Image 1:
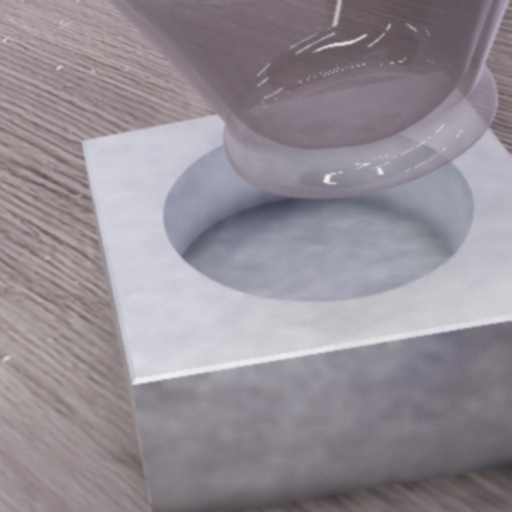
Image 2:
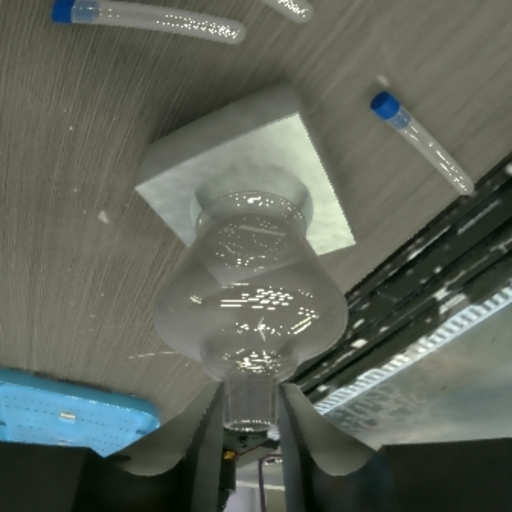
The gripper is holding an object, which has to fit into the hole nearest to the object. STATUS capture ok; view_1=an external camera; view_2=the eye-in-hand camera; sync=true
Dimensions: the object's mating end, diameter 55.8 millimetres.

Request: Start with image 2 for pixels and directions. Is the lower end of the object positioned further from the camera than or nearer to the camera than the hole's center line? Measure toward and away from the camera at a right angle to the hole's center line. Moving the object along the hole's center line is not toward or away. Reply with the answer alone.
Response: Nearer

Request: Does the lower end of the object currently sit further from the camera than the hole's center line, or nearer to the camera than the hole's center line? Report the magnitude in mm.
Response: Nearer, 8 mm

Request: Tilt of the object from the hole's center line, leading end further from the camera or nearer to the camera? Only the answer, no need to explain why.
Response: Nearer

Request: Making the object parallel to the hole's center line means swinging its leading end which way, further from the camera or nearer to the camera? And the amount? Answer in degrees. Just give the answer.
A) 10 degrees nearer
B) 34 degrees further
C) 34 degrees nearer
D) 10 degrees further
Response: D
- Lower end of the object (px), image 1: (355, 127)
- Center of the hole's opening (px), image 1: (312, 203)
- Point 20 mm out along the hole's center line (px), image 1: (312, 122)
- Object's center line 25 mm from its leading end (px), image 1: (334, 10)
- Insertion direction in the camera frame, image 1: [0.20, 0.75, 0.63]
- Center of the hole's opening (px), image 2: (251, 213)
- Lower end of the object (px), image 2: (251, 226)
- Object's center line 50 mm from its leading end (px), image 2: (249, 325)
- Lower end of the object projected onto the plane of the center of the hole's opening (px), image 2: (251, 200)
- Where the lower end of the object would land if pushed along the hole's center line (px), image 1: (353, 206)

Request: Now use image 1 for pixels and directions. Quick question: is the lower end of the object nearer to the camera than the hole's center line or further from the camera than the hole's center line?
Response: Nearer
